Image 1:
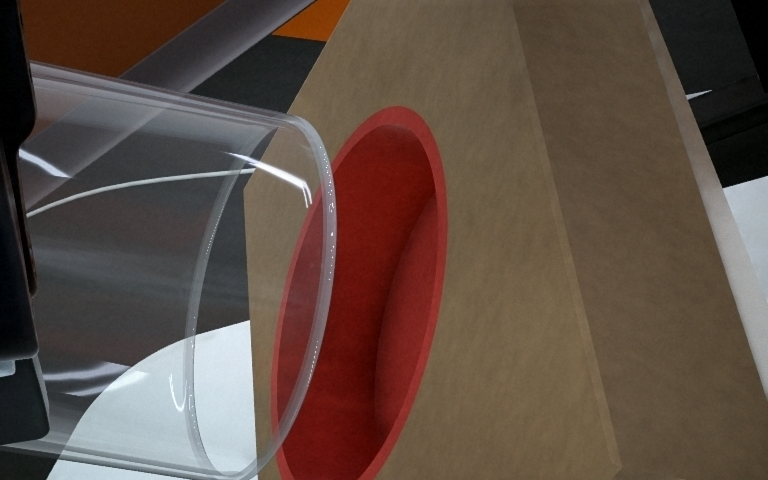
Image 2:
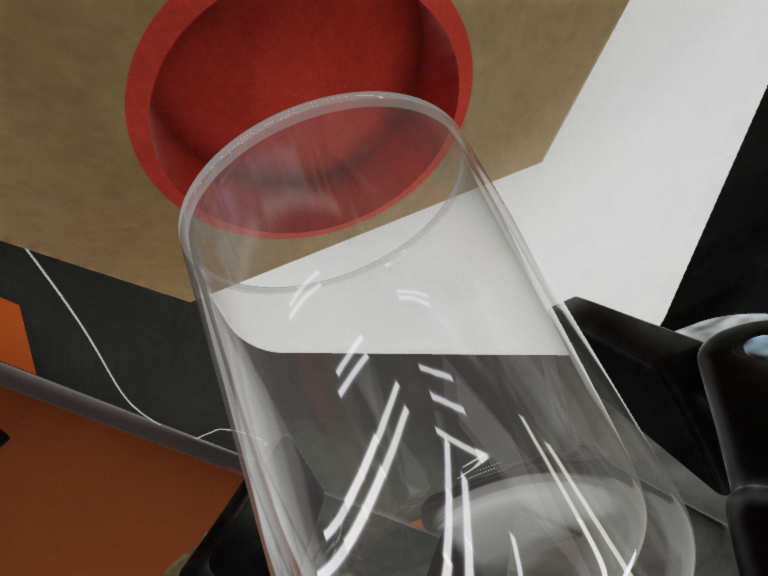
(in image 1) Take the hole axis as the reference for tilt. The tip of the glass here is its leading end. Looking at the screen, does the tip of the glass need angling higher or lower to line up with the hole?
Lower
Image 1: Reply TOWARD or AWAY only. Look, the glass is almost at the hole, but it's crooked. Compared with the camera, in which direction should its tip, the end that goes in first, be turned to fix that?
TOWARD
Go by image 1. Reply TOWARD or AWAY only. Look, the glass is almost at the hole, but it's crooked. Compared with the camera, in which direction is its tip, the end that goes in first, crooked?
AWAY
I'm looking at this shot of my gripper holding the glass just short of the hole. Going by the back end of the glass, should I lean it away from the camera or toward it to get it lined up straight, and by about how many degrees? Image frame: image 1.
Away from the camera, 2°
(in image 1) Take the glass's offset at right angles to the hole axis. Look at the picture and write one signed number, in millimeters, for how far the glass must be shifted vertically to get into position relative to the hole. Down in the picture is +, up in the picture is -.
-2.2 mm
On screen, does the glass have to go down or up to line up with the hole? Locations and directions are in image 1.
Up
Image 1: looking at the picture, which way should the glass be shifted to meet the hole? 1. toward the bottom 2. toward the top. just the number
2
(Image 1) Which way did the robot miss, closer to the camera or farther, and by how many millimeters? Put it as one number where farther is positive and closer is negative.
+8.4 mm
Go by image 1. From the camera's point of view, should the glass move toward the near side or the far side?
Toward the near side.
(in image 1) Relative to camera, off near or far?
Far
